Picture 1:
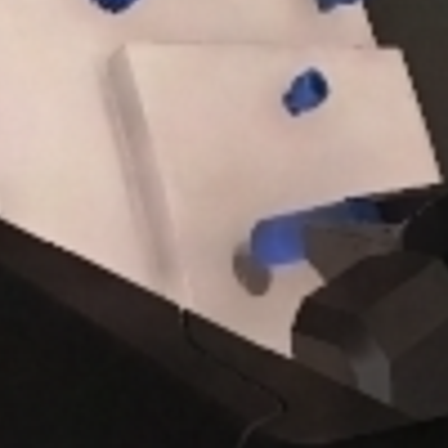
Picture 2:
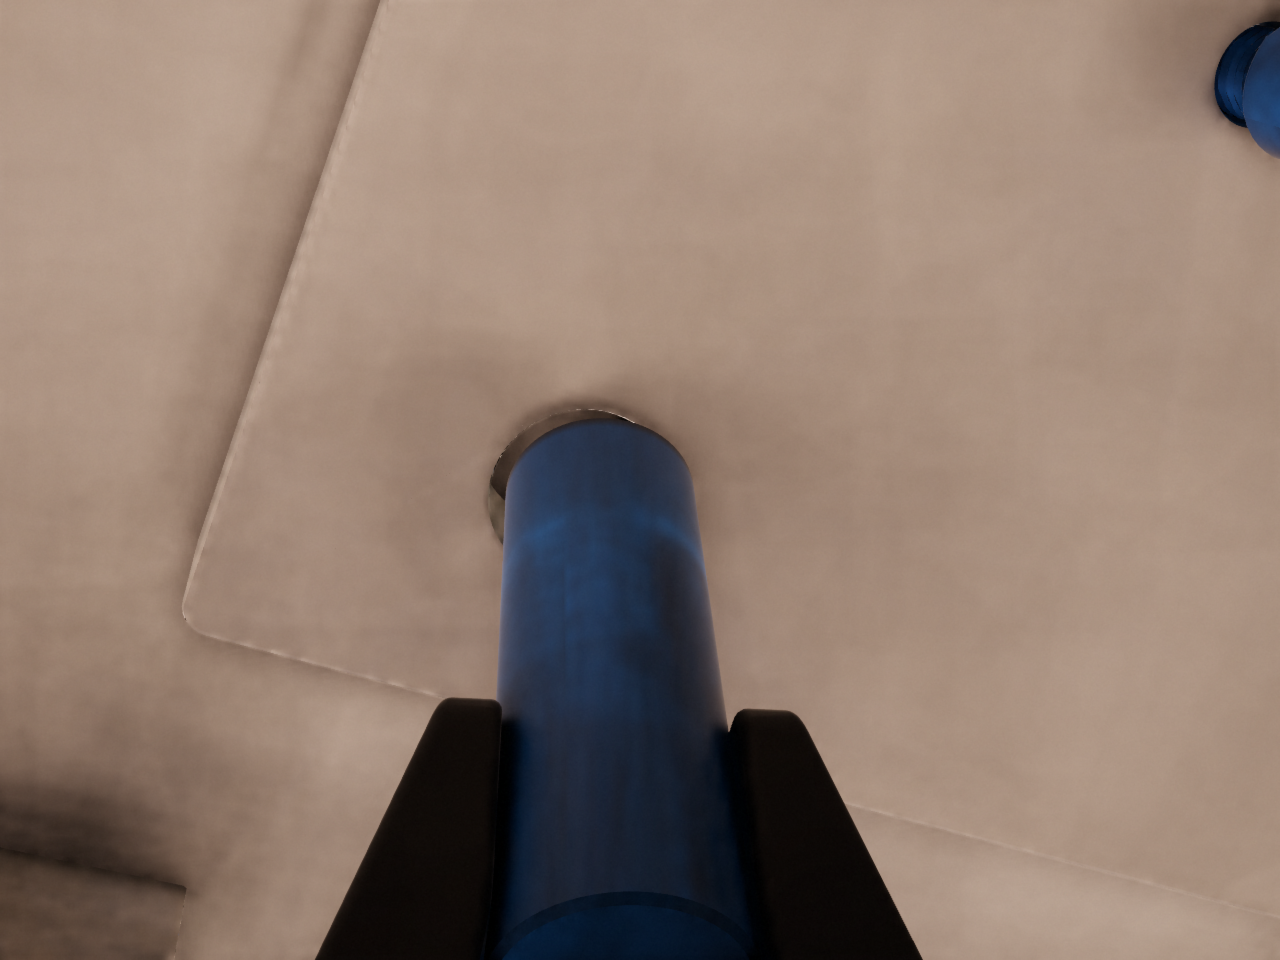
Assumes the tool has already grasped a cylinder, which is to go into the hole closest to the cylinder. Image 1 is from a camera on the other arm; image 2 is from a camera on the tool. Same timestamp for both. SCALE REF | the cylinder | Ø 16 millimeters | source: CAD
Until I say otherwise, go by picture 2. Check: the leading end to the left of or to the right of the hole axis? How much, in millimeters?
Right, 1.7 mm
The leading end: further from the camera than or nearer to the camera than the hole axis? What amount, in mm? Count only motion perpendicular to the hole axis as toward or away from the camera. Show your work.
Picture 2: leading end at (600, 494), hole at (581, 497)
Picture 1: leading end at (266, 243), hole at (252, 269)
Let g be the gap along the axis, d the offset away from picture 2's camera, and s the offset to the right in picture 2
s ≈ 1.7 mm
In picture 2 it looks 0.3 mm out along the axis: 0.42 g + 0.91 d - 0.01 s = 0.3
In picture 1 it looks 7.9 mm out along the axis: 0.71 g + 0.28 d + 0.64 s = 7.9
Solving: g = 11.6 mm, d = -5.0 mm
Answer: Nearer, 5.0 mm
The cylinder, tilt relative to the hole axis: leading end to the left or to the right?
Right
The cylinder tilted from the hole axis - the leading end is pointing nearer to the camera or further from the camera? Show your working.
If it were straight, the cylinder would be seen about 25° from end-on
It's seen about 35° from end-on
Its rear end leans 35 - 25 = 10° further from the camera, so its leading end points nearer to the camera
Answer: Nearer
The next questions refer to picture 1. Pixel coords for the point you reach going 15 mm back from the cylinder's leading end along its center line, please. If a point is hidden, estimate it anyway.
(295, 237)
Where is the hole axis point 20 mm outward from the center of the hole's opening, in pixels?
(290, 249)
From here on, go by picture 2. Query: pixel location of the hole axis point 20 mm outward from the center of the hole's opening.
(614, 596)
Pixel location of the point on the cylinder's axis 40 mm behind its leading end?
(617, 866)
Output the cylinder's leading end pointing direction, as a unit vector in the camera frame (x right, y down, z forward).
[-0.05, -0.57, 0.82]
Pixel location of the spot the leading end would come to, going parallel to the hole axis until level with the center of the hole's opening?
(581, 444)
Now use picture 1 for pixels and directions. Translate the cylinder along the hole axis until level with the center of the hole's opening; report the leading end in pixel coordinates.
(245, 255)
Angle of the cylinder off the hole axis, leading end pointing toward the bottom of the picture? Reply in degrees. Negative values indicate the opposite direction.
-12
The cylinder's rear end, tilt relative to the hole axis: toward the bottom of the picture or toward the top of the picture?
Down
